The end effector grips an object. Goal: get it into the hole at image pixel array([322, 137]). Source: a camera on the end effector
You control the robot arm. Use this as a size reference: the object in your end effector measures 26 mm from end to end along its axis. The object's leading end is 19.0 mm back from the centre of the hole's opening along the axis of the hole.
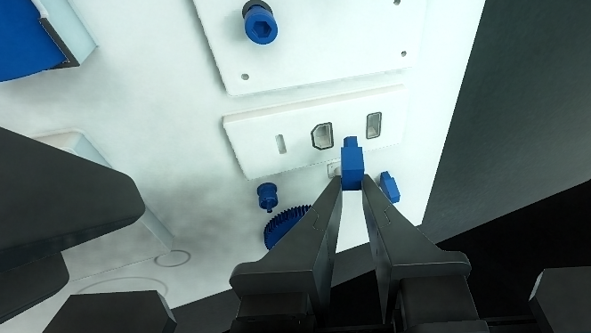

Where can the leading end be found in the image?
(349, 145)
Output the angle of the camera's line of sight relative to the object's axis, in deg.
49
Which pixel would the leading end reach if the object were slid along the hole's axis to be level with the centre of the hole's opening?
(341, 127)
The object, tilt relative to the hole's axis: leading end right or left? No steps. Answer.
Right
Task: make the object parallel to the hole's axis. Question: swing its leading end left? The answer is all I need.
Yes
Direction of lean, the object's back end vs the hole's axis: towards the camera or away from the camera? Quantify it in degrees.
3 degrees away
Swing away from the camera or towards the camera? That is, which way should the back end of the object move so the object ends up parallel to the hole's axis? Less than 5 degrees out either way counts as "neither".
neither
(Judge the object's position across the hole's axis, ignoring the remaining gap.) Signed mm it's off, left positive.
-14 mm
